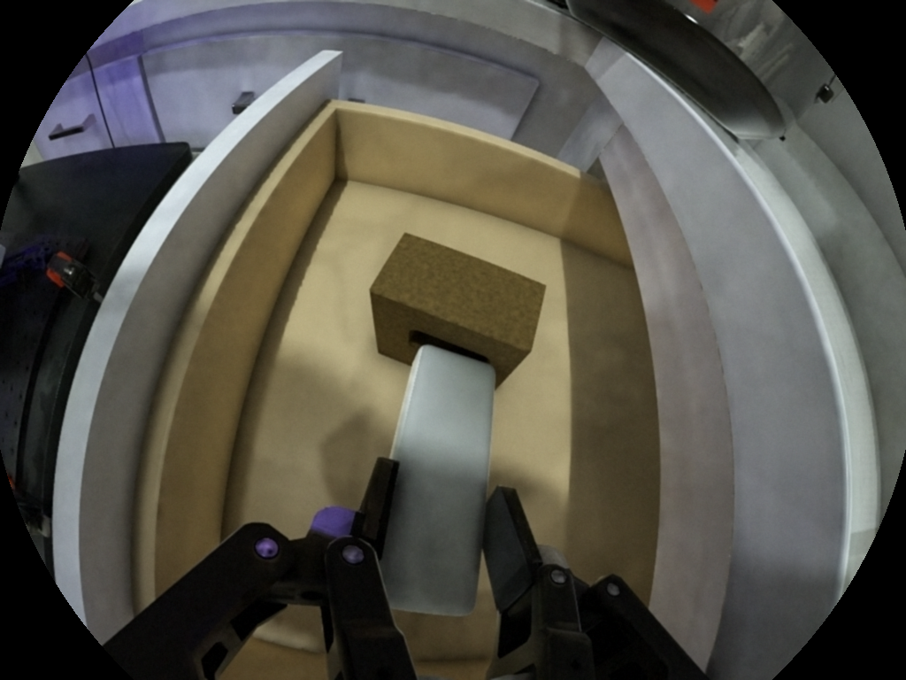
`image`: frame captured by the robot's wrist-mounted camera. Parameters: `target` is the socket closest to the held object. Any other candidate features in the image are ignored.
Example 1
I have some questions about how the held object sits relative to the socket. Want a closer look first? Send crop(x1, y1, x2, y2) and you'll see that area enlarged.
crop(300, 240, 740, 680)
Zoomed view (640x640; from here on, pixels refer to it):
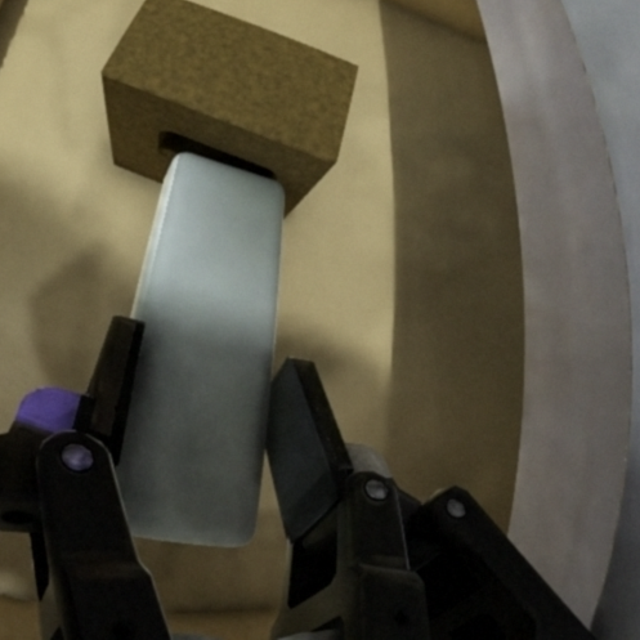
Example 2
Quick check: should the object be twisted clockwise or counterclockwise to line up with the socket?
counterclockwise
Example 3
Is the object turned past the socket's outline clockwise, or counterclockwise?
clockwise
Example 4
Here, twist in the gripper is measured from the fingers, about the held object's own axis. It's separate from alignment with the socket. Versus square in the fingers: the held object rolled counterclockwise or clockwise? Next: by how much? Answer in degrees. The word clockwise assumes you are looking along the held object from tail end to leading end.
0°
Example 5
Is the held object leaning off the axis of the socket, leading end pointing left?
Yes
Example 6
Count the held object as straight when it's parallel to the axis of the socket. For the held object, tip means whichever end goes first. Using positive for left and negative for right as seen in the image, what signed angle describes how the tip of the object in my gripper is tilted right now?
9°
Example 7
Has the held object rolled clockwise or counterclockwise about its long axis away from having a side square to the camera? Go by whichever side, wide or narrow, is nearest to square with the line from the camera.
Clockwise
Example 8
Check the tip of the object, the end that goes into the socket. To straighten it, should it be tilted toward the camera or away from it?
Toward the camera
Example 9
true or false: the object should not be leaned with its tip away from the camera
true
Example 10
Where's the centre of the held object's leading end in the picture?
(225, 177)
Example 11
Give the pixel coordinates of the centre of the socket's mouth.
(215, 164)
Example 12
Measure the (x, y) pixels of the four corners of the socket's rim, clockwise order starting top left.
(159, 126), (281, 173), (264, 197), (157, 155)
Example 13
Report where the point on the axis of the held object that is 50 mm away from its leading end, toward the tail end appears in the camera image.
(204, 312)
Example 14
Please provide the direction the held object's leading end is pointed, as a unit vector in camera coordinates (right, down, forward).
[0.12, -0.73, 0.67]
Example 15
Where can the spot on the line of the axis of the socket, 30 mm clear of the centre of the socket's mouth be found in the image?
(184, 241)
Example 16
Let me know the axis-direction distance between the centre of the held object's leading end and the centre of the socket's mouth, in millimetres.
3.9 mm
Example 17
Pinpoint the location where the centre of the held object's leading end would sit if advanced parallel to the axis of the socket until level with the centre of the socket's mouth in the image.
(229, 168)
